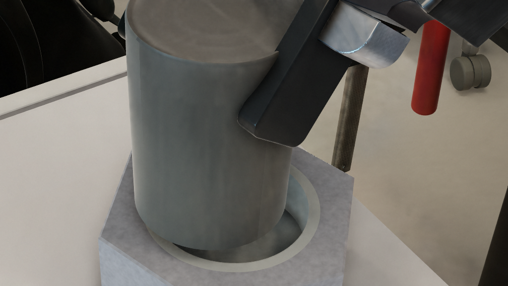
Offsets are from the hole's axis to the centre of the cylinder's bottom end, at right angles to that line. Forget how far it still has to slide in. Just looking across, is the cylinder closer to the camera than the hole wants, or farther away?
closer
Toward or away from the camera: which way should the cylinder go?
Away from the camera
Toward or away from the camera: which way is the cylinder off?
Toward the camera
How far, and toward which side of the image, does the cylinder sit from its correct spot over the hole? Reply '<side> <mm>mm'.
left 6mm
